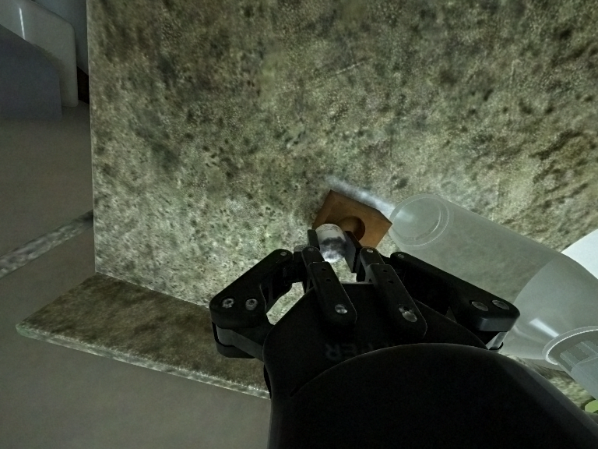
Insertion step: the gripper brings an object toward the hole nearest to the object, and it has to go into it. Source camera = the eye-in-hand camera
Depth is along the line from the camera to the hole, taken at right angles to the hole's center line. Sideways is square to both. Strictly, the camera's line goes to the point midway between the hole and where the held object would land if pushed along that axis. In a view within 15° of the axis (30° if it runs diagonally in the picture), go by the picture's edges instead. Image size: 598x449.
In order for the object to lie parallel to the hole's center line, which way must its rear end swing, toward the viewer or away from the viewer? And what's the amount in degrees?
toward, 5°

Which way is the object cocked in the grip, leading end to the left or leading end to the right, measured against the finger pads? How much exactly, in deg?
0°
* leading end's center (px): [327, 236]
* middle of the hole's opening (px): [348, 230]
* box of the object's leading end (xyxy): [312, 223, 342, 248]
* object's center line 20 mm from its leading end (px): [331, 249]
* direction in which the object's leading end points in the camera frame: [-0.01, -0.49, 0.87]
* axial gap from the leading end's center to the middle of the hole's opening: 3.6 mm
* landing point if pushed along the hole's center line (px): [327, 234]
